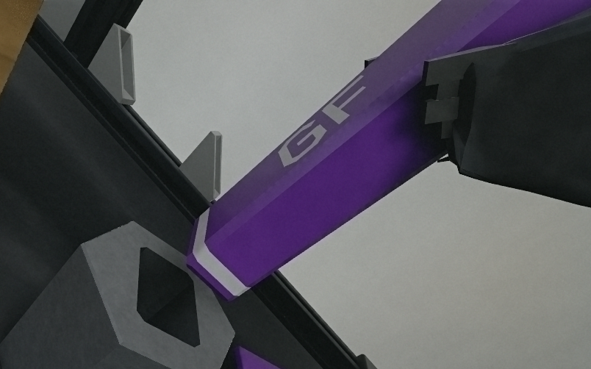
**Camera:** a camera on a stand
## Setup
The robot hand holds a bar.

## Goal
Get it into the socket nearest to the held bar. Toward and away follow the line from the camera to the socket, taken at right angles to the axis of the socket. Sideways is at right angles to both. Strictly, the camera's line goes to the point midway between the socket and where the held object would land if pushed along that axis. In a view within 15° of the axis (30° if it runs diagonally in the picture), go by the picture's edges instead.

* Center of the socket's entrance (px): (168, 293)

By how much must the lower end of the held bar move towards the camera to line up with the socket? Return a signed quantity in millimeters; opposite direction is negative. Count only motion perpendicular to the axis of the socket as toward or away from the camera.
0.2
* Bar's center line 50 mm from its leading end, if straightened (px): (459, 43)

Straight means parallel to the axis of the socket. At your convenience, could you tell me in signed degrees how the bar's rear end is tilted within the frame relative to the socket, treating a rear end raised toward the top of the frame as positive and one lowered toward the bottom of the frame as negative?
-2.4°

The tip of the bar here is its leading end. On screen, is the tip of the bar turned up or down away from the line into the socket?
up
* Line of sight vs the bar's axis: 67.9°
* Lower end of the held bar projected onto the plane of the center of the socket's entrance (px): (169, 294)
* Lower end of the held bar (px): (207, 261)

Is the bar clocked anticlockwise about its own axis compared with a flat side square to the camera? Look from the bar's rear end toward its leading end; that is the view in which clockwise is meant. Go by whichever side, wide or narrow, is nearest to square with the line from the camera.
Yes

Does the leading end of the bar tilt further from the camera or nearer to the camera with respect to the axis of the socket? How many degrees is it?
Nearer, 1.3°

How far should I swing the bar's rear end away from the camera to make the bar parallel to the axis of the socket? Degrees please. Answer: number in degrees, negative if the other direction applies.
-1.3
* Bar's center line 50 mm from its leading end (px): (466, 56)
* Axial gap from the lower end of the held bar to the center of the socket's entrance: 12.5 mm

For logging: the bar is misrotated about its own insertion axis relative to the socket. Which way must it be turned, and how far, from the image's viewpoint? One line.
counterclockwise 13.4 degrees

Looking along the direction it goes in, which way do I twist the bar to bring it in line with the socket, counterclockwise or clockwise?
Twist it 13.4° counterclockwise.

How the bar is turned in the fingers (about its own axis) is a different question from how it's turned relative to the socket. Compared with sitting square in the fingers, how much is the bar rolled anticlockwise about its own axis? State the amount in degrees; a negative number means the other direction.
-1.0
